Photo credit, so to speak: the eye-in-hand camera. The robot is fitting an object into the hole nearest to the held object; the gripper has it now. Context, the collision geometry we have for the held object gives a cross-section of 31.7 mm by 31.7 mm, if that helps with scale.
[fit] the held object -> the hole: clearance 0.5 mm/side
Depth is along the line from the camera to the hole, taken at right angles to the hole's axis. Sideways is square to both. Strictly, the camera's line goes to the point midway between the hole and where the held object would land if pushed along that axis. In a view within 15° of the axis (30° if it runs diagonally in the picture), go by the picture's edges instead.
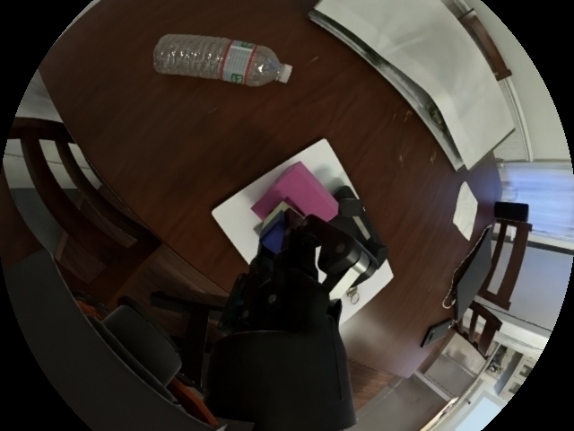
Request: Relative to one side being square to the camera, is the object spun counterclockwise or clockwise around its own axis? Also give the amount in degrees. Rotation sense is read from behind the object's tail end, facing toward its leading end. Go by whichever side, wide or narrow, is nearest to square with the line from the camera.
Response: clockwise, 33°

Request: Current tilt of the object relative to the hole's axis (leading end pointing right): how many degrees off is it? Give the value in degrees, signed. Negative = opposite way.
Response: -11

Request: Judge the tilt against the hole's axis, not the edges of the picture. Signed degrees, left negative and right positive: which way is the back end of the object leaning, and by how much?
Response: +11°

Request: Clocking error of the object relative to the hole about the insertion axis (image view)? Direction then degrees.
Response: CCW 4 deg

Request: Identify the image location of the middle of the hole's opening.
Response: x=287, y=214

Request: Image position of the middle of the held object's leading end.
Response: x=284, y=219

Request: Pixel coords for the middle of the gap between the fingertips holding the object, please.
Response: x=281, y=225

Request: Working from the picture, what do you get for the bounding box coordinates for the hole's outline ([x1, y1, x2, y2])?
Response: [268, 195, 307, 232]

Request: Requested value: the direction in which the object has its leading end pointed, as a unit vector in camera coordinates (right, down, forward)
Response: [0.06, -0.49, 0.87]

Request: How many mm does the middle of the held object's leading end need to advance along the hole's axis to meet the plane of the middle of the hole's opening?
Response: 10.2 mm

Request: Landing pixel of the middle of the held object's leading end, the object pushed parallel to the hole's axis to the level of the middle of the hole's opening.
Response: x=287, y=215

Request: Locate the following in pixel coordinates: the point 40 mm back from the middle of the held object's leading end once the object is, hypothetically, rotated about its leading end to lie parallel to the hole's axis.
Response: x=273, y=239
